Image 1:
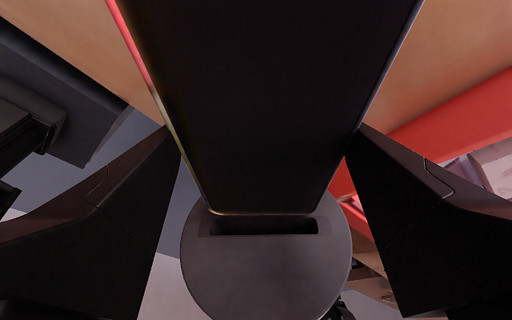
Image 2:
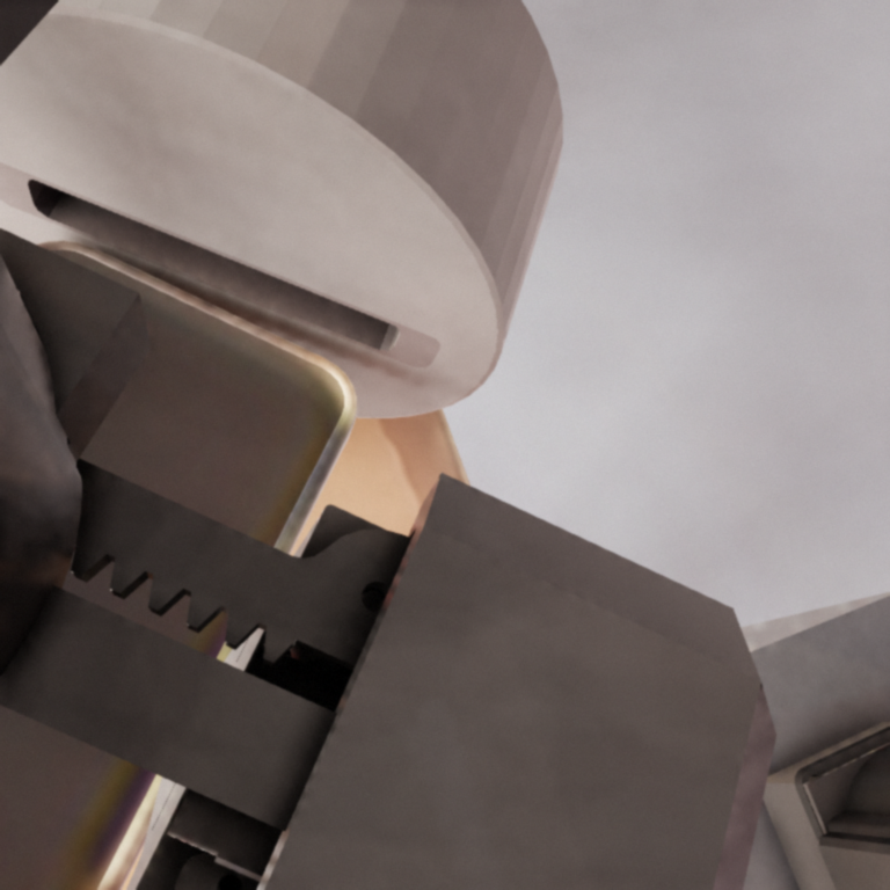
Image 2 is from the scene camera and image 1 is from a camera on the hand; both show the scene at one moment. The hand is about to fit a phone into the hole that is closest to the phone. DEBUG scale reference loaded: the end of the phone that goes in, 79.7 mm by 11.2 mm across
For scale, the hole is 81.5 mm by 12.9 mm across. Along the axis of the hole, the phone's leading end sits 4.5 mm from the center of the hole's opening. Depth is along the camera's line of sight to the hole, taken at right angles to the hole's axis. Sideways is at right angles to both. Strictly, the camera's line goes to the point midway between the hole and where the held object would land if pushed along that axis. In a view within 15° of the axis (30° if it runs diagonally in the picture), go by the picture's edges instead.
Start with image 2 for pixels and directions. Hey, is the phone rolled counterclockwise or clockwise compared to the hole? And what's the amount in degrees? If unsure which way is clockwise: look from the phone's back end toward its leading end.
counterclockwise, 1°
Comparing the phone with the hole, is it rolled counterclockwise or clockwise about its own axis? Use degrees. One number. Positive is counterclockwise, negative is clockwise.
1
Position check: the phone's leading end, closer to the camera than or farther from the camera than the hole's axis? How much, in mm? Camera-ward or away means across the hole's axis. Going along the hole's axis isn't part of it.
farther, 11.3 mm
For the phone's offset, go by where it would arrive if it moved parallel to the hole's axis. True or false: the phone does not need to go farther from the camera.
True
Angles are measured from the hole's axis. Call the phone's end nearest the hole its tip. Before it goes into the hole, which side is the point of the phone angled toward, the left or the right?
It's angled toward the right.
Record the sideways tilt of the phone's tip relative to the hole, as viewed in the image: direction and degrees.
Right, 7°
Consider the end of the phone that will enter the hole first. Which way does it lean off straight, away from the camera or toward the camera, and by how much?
Away from the camera, 5°
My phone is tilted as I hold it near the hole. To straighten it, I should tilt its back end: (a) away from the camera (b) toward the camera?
a
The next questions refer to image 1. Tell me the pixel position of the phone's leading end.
(262,209)
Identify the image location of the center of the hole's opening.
(262,226)
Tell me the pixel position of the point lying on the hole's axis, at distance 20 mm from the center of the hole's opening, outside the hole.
(259,213)
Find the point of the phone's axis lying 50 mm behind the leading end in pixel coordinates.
(262,174)
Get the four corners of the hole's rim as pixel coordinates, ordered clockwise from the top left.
(211,219), (316,217), (319,234), (208,235)
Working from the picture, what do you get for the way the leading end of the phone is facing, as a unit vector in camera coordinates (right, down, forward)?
[0.02, 0.61, 0.79]
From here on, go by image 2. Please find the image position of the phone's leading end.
(210,313)
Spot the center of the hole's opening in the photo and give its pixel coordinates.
(218,270)
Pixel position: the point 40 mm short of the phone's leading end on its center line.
(115,455)
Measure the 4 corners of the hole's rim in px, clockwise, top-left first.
(25,176), (402,328), (390,354), (36,213)
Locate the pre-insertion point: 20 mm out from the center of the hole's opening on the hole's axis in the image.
(181,348)
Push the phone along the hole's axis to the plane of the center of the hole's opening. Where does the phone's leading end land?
(217,297)
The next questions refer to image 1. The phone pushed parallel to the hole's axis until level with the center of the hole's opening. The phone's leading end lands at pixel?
(262,212)
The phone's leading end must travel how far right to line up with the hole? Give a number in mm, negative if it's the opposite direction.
-2.0
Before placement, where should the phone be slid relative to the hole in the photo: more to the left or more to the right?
It should be slid more to the left.
